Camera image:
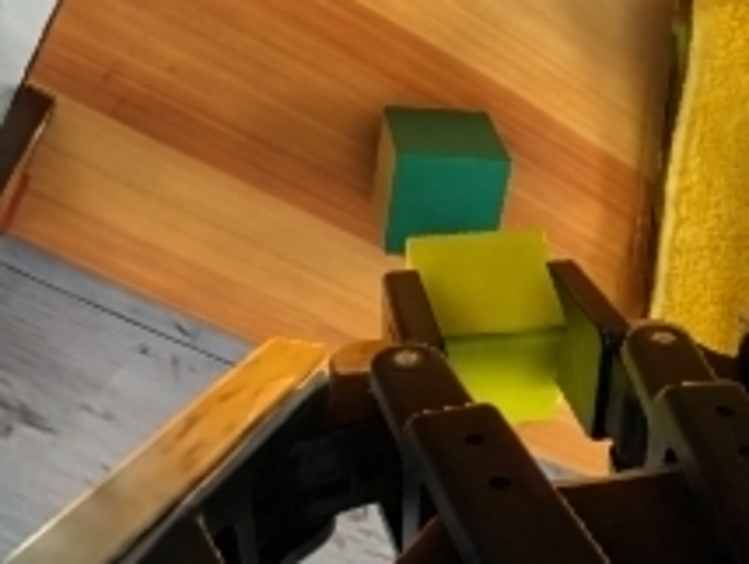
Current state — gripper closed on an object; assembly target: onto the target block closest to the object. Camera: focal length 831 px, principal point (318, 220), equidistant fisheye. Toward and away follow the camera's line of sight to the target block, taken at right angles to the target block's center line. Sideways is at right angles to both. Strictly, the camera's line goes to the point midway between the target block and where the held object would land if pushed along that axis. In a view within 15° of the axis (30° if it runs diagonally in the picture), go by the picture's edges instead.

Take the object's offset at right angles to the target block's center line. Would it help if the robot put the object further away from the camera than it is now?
No
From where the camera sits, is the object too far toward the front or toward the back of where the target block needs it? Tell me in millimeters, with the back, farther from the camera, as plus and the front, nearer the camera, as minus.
+1.9 mm
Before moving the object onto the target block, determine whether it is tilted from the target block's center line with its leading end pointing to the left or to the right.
right
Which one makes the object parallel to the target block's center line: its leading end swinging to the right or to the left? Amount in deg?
left, 3°
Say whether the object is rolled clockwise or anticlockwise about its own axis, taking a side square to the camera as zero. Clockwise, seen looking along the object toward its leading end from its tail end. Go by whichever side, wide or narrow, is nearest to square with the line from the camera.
clockwise
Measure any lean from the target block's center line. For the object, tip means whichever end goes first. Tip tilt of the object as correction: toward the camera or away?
As correction, the tip should be tilted 6° away from the camera.
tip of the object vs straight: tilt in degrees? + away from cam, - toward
-6°
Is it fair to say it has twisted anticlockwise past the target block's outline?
Yes
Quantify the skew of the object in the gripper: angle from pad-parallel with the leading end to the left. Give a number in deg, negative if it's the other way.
-1
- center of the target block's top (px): (447, 209)
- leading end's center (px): (471, 281)
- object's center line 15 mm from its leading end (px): (483, 330)
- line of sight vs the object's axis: 45°
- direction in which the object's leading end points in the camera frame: [-0.03, -0.63, 0.78]
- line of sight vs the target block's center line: 33°
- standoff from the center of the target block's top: 28.3 mm
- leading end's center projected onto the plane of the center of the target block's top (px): (449, 215)
